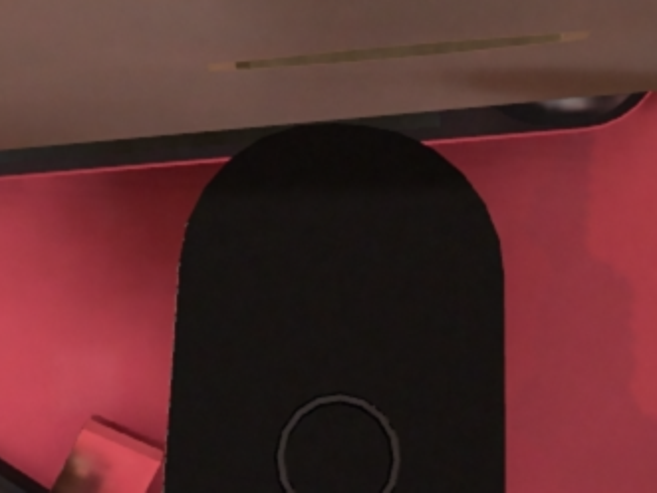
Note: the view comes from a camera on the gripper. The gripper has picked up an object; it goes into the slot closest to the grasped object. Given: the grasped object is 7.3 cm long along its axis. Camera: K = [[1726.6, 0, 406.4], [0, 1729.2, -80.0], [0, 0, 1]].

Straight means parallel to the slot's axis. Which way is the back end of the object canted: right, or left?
It's canted left.
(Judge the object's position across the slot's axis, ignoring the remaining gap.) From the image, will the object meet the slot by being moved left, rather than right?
No
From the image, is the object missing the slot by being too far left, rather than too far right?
Yes
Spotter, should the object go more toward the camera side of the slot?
No
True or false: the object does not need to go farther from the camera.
False
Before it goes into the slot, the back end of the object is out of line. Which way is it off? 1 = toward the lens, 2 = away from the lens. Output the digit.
1
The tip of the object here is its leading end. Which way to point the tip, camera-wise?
Toward the camera.
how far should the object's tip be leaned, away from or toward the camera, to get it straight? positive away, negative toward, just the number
-6°
